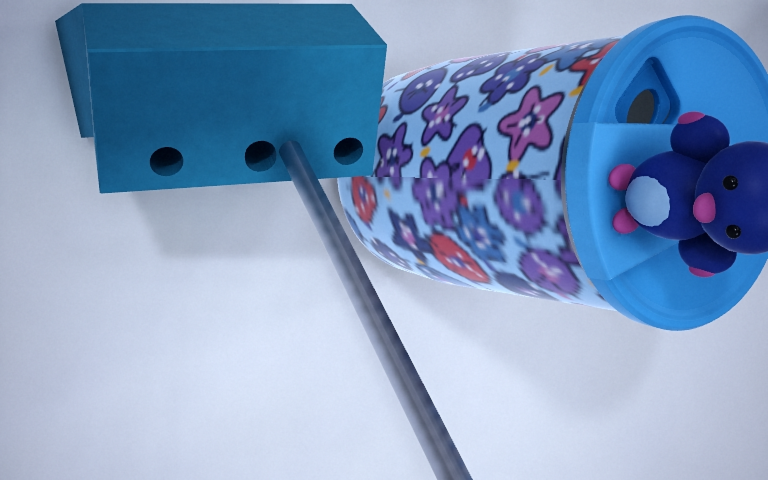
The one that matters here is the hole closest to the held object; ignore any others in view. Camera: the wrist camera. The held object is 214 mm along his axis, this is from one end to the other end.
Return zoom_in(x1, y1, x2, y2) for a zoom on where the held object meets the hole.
zoom_in(200, 70, 350, 220)
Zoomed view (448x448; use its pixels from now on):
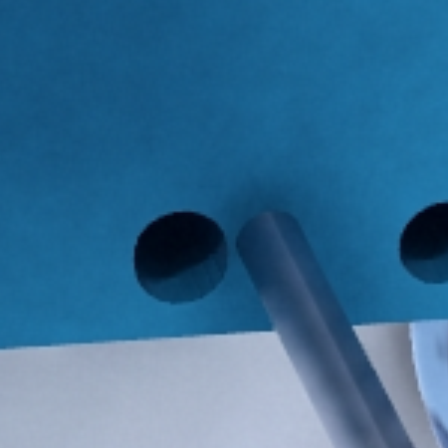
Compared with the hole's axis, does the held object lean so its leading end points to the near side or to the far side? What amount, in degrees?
9 deg to the near side
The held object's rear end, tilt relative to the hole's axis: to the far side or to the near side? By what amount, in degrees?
9 deg to the far side
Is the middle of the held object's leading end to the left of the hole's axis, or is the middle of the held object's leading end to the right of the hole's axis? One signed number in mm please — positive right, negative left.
+7.8
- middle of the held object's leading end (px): (267, 236)
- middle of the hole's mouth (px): (181, 258)
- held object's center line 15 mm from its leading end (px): (321, 338)
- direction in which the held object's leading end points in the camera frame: [-0.38, -0.64, 0.67]
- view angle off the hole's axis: 30 deg
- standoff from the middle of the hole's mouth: 3.1 mm
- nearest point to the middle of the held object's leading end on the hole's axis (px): (188, 274)
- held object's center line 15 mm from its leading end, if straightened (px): (308, 319)
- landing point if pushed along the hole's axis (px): (260, 220)
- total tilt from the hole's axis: 9 deg
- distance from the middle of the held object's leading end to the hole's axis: 7.8 mm
